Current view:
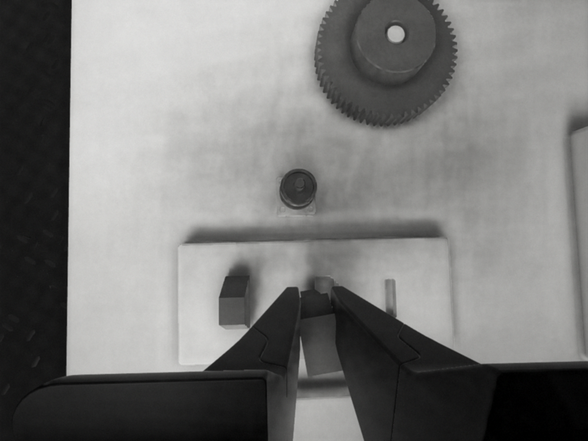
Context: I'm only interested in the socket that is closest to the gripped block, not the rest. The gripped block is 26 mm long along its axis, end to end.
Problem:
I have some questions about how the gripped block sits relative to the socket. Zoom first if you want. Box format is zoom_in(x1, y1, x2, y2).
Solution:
zoom_in(250, 250, 370, 370)
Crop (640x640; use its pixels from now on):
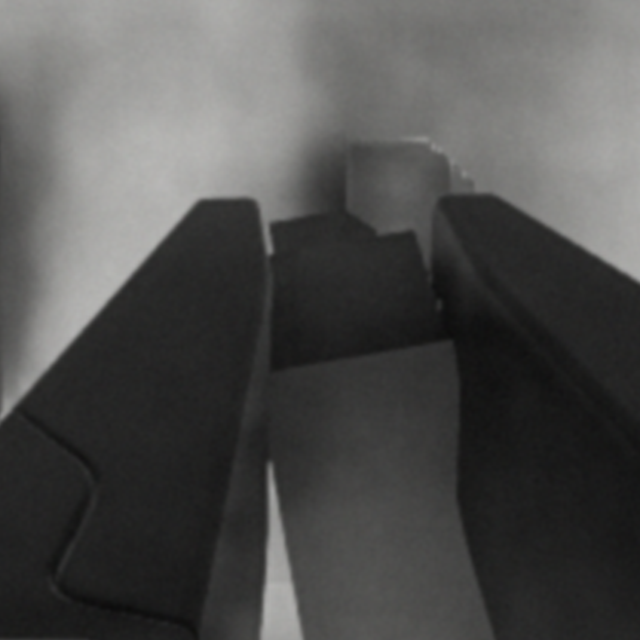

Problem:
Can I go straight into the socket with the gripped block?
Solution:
Not yet. Tilt the gripped block's back end 14 degrees toward the top of the picture, pivoting on its leading end. Move the gripped block 6.0 mm to the right and 3.7 mm toward the top of the picture. Then slide it straight in.
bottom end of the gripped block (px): [336, 312]
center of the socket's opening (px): [408, 256]
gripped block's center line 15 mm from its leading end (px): [359, 416]
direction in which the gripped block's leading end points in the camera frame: [-0.04, -0.19, 0.98]
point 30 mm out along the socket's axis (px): [479, 357]

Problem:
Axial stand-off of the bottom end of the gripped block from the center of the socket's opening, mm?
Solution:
Hard to tell from nearly end-on: about 0 to 11 mm. A side view would help.
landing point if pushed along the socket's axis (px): [333, 304]
